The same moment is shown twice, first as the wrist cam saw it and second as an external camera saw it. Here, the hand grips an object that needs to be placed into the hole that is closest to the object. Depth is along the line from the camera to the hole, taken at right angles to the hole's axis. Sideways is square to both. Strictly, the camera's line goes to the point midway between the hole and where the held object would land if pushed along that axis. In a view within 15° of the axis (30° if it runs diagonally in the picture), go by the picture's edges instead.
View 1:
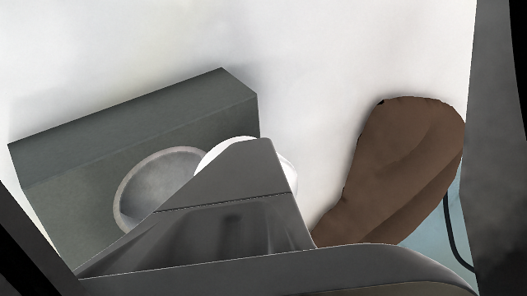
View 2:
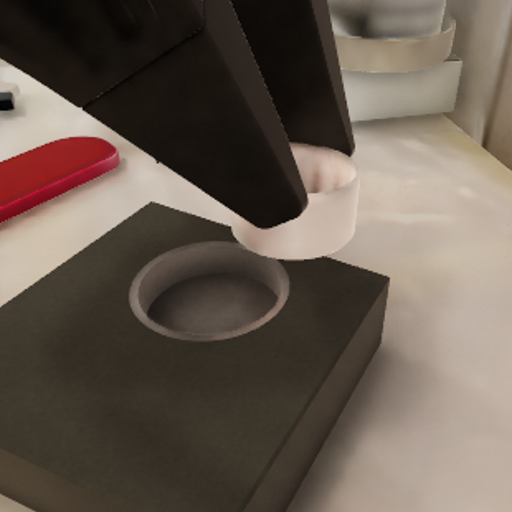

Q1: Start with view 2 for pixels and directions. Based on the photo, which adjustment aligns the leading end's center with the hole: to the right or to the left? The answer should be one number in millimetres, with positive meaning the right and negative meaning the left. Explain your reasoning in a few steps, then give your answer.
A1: Leading end at (294, 230), hole at (211, 286)
Gap along the axis ≈ 15.0 mm
Pushed straight in, it lands at (294, 281)
Its miss has a component of 83.0 px to the right
Scale that way ≈ 4.24 px/mm
Offset = 83.0 / 4.24 = 19.6 mm
=> -19.6

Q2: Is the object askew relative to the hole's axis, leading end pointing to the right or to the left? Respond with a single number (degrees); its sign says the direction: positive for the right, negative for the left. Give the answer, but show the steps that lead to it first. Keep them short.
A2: Leading end at (294, 230)
10 mm back along its center line: (293, 188)
If it were straight, that would be at (293, 190)
The difference has a component of 0.1 px to the right
At about 4.7 px/mm, that's 0.1 / 4.7 = 0.0 mm
Its tail end leans asin(0.0 / 10) = 0° that way
=> 0

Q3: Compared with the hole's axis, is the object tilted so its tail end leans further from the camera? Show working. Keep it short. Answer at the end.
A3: If it were straight, the object would be seen about 56° from end-on
It's seen about 61° from end-on
Its tail end leans 61 - 56 = 5° further from the camera, so its leading end points nearer to the camera
=> Yes
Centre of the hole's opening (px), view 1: (169, 194)
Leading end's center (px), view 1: (232, 174)
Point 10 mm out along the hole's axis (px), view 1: (182, 213)
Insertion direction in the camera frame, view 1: [-0.56, -0.50, 0.67]
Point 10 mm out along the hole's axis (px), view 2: (206, 251)
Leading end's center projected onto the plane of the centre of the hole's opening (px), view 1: (209, 150)
